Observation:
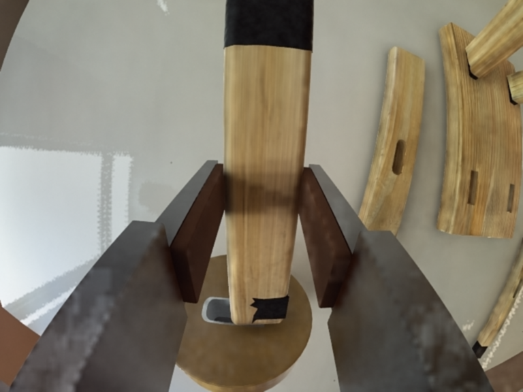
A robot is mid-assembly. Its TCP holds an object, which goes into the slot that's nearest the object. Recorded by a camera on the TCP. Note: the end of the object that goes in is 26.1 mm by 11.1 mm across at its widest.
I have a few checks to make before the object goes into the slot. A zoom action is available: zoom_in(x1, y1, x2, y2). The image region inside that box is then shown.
zoom_in(140, 140, 370, 370)
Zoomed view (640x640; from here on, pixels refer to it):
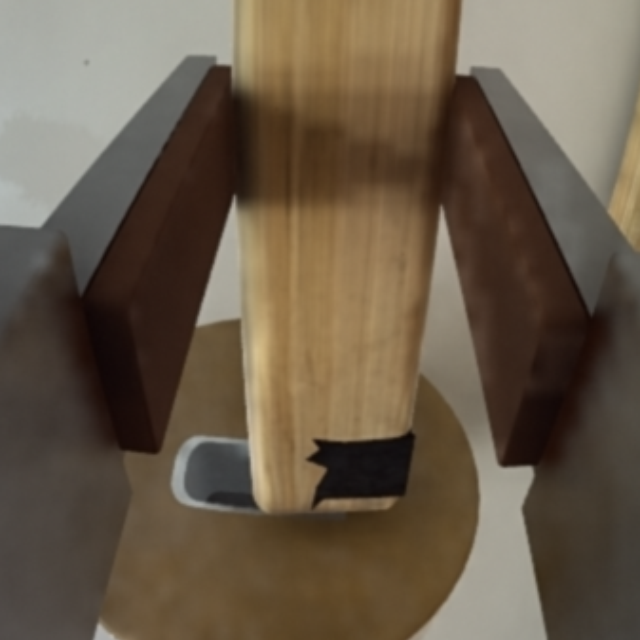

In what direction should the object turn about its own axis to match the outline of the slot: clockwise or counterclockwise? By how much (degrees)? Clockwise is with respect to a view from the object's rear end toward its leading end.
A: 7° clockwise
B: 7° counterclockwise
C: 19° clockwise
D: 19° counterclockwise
A

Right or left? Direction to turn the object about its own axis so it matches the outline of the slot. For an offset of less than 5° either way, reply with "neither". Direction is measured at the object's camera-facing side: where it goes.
Left

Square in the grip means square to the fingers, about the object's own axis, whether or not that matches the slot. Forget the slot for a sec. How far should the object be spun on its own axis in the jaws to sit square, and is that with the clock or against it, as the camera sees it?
6 degrees with the clock

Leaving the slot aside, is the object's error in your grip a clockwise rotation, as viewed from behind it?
No

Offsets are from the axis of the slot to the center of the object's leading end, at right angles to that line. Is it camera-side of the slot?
Yes.

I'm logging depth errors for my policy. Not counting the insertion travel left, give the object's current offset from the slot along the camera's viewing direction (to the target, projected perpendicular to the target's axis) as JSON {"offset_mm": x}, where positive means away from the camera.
{"offset_mm": -8.0}

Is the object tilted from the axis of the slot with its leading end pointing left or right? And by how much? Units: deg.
1° left

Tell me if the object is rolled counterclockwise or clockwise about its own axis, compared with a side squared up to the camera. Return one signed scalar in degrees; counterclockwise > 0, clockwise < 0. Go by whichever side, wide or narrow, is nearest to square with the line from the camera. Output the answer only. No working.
6

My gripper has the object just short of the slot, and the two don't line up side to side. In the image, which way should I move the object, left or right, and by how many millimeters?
Left, 12.1 mm

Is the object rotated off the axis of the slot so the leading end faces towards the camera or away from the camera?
Towards

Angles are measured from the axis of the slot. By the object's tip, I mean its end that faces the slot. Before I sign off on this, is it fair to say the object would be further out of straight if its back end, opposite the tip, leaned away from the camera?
Yes
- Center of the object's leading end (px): (326, 493)
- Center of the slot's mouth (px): (260, 475)
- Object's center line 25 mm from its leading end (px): (330, 398)
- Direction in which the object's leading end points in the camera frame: [-0.04, 0.91, 0.41]
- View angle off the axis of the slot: 28°
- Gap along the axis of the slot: 7.4 mm
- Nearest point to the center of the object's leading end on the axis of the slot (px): (257, 458)
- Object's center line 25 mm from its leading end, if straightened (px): (329, 421)
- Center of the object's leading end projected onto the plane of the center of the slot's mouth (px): (325, 509)
